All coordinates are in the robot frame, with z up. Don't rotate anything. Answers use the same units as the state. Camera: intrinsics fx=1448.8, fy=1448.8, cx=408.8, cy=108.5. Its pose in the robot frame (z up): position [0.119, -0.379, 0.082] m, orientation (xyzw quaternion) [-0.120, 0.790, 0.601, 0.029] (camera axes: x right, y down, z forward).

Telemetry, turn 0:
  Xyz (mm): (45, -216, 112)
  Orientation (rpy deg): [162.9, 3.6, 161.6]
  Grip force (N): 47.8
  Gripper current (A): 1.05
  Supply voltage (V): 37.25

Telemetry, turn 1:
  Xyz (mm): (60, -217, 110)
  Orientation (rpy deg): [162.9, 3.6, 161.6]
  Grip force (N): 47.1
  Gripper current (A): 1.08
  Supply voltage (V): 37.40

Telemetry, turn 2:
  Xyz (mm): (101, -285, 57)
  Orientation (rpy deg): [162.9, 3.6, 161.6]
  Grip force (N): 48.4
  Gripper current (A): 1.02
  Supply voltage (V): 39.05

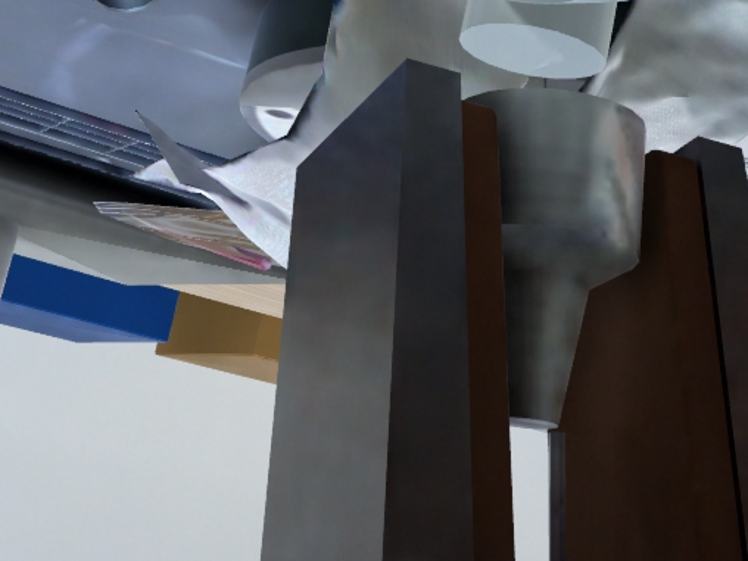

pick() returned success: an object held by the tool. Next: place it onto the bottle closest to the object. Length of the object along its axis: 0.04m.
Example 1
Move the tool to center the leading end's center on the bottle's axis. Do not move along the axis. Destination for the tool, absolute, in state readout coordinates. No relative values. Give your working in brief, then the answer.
Now at (101, -285, 57)
Move by (3, -3, 0)
x: 101 + 3 = 104
y: -285 - 3 = -288
z: 57 + 0 = 57
Final answer: (104, -288, 57)

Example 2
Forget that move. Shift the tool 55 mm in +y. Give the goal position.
(101, -230, 57)

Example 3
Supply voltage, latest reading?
39.05 V
